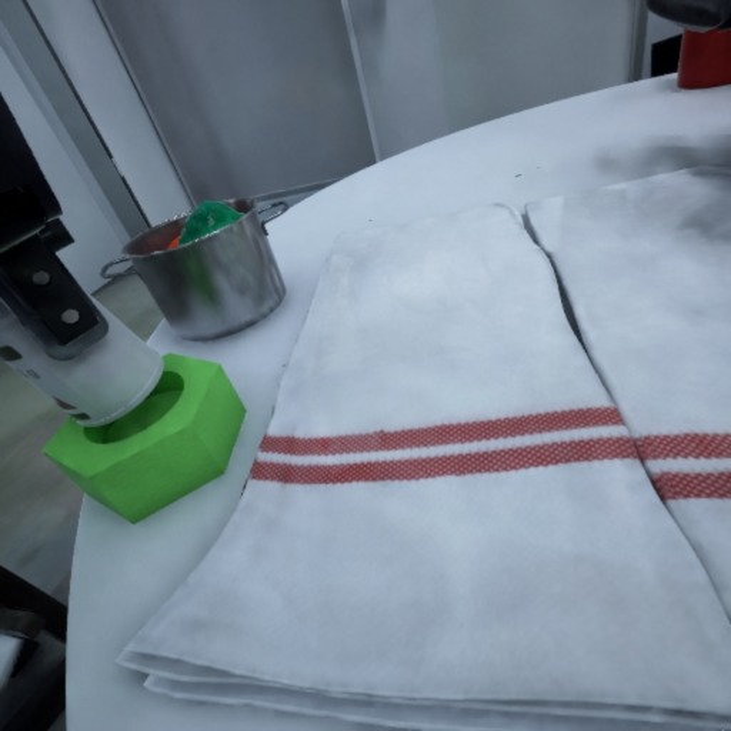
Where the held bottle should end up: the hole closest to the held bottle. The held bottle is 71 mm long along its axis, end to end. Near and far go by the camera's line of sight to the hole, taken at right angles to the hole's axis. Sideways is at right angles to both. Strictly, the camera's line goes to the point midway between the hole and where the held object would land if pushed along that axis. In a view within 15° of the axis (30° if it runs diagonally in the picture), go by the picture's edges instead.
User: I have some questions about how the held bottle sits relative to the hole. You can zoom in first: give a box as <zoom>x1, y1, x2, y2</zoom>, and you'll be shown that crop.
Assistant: <zoom>30, 280, 260, 510</zoom>
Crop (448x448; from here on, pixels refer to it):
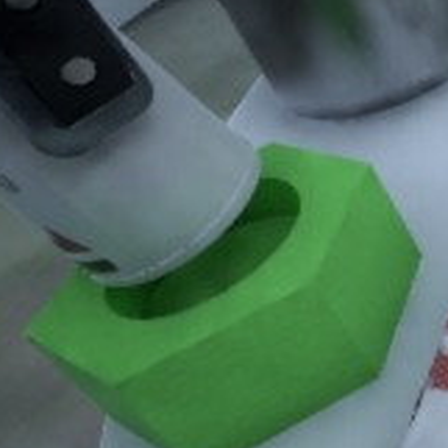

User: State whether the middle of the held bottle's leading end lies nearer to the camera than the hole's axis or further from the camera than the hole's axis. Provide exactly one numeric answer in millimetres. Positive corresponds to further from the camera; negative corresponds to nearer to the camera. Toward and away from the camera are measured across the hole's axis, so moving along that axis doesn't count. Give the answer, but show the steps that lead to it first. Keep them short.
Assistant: Lower end at [176, 208], hole at [204, 241]
Gap along the axis ≈ 6.5 mm
Pushed straight in, it lands at [192, 229]
Its miss has a component of 17.7 px further from the camera
Scale that way ≈ 1.96 px/mm
Offset = 17.7 / 1.96 = 9.0 mm
Final answer: 9.0

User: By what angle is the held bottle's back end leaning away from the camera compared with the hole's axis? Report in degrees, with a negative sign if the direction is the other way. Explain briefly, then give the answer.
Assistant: Lower end at [176, 208]
20 mm back along its center line: [112, 149]
If it were straight, that would be at [123, 140]
The difference has a component of 1.4 px nearer to the camera
At about 1.64 px/mm, that's 1.4 / 1.64 = 0.9 mm
Its back end leans asin(0.9 / 20) = 3° that way, so its lower end points further from the camera
Final answer: -3

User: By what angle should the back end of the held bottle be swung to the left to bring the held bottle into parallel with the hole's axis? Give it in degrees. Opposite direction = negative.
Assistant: -8
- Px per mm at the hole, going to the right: 4.9
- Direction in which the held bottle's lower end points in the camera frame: [0.31, 0.68, 0.67]
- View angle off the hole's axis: 63°
